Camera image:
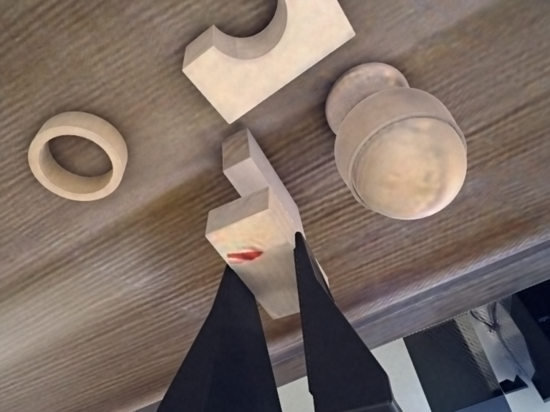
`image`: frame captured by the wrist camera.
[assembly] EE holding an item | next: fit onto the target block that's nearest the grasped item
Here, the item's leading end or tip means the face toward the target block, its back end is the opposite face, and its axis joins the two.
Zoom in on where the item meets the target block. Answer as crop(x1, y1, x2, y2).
crop(170, 40, 410, 280)
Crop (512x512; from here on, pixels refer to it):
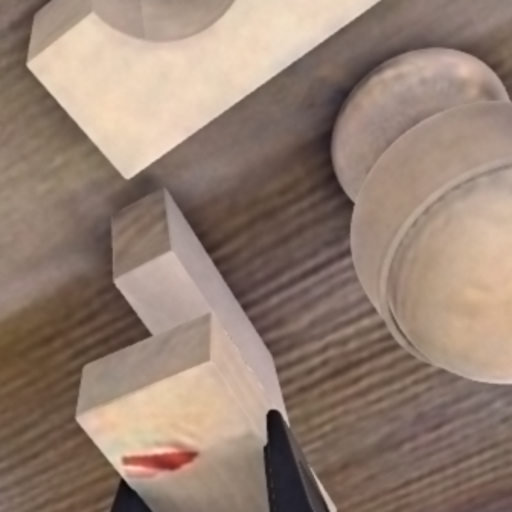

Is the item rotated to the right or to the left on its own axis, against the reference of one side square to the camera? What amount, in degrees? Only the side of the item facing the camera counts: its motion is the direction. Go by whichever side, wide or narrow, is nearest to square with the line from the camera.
27° left

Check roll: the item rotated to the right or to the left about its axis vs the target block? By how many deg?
1° right

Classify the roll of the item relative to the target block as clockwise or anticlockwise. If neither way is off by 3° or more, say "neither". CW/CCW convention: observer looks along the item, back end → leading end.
neither

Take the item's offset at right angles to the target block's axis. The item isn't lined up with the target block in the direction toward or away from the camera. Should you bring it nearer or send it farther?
Farther

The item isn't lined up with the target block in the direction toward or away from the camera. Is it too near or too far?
Too near

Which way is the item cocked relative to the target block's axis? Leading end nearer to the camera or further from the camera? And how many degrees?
1° nearer

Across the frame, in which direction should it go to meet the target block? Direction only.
right

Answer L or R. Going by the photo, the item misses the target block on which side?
L

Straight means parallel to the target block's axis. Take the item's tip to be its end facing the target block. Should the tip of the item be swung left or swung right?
It should be swung left.

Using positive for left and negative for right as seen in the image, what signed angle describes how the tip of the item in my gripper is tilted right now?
-6°
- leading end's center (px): [216, 440]
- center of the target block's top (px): [208, 361]
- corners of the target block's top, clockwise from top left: [110, 282], [174, 250], [292, 429], [237, 454]
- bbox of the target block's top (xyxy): [110, 250, 292, 454]
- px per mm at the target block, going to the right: 4.3
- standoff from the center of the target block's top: 28.0 mm
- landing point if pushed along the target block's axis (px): [204, 356]
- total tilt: 6°
